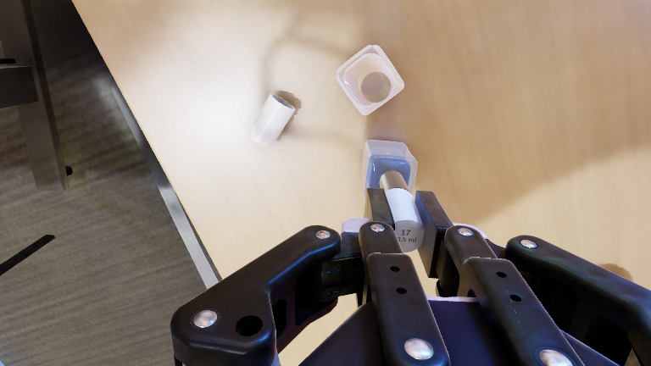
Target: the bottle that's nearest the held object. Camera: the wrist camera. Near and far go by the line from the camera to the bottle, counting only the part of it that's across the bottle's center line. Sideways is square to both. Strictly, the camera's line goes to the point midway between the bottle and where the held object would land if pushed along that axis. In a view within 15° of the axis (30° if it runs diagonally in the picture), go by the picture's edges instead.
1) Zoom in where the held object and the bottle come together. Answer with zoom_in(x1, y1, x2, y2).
zoom_in(320, 160, 420, 260)
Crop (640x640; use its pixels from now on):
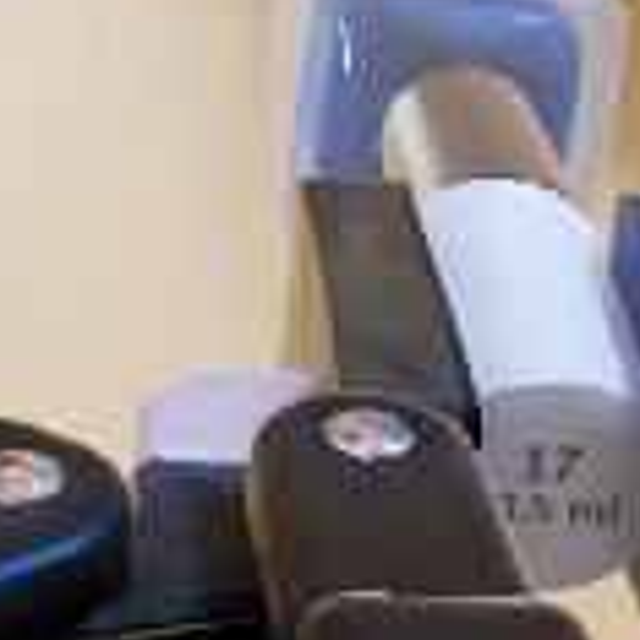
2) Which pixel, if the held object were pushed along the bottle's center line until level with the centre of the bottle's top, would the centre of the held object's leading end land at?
(480, 265)
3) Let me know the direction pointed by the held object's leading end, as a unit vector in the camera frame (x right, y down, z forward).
[0.04, -0.42, 0.91]
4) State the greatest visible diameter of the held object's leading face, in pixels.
239 px
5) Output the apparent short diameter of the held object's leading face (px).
203 px
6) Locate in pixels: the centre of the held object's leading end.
(487, 283)
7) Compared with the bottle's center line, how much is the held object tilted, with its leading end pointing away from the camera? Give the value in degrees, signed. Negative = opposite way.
-4.4
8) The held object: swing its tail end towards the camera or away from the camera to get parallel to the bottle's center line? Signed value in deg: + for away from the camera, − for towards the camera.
-4.4
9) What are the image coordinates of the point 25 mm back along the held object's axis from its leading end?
(540, 469)
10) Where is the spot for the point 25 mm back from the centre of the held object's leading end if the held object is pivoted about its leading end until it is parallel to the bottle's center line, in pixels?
(545, 439)
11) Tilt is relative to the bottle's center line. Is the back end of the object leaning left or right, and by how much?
Left, 2.2°
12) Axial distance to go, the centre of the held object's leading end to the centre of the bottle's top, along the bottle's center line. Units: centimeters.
0.3 cm
